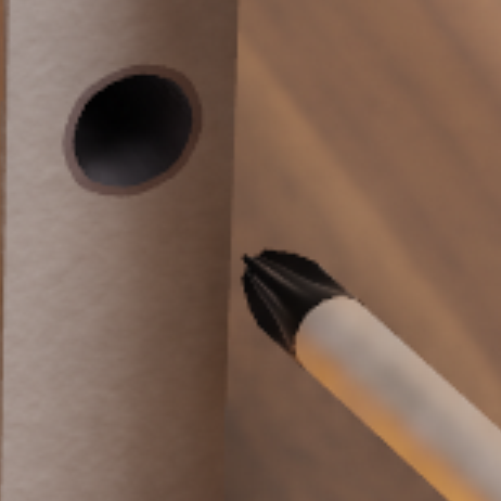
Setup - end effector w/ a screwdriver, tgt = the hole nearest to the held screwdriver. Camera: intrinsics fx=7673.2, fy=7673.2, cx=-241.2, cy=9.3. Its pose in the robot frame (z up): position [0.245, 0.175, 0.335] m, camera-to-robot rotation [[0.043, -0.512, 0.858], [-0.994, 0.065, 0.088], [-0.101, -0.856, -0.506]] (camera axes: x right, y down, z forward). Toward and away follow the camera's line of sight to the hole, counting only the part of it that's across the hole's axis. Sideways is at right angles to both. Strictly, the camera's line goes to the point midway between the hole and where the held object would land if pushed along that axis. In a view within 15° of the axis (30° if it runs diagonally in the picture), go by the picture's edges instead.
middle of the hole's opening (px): (132, 131)
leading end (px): (254, 264)
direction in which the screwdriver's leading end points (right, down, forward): [-0.44, -0.42, 0.79]
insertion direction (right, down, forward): [-0.32, -0.45, 0.83]
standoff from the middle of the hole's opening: 9.8 mm
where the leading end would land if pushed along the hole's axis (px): (204, 200)
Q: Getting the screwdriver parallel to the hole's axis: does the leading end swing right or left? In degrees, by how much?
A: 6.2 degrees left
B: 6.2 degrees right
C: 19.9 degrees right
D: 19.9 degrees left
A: B
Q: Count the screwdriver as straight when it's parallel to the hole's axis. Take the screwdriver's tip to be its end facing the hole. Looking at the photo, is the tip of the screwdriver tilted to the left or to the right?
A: To the left.
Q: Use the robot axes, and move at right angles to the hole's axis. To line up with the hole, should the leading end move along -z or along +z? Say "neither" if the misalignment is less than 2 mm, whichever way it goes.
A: +z
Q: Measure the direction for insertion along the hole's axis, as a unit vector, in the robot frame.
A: [0.93, 0.37, 0.00]
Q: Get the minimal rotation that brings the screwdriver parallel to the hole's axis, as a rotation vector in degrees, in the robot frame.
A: [0, 0, -7]
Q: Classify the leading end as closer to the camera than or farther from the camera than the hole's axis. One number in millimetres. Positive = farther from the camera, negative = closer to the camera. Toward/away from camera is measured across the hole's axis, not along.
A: +9.0
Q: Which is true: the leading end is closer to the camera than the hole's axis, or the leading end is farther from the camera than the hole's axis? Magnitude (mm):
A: farther, 9.0 mm
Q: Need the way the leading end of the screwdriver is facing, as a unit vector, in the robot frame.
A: [0.88, 0.48, 0.01]
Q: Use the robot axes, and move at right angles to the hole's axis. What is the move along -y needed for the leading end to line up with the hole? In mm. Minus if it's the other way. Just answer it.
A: -4.7
